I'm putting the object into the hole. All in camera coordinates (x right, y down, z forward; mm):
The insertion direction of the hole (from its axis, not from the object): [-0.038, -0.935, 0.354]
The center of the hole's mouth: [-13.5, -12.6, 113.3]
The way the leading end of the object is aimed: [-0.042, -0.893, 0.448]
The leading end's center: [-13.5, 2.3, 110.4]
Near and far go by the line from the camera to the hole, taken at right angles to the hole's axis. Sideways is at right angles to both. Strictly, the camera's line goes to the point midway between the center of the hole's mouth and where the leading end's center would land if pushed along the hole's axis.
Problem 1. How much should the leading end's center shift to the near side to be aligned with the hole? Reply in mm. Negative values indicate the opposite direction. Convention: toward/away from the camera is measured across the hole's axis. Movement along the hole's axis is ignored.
2.7
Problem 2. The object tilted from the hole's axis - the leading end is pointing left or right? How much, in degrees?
0 degrees
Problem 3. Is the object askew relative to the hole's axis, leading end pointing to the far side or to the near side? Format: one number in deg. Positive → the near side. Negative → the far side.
-6
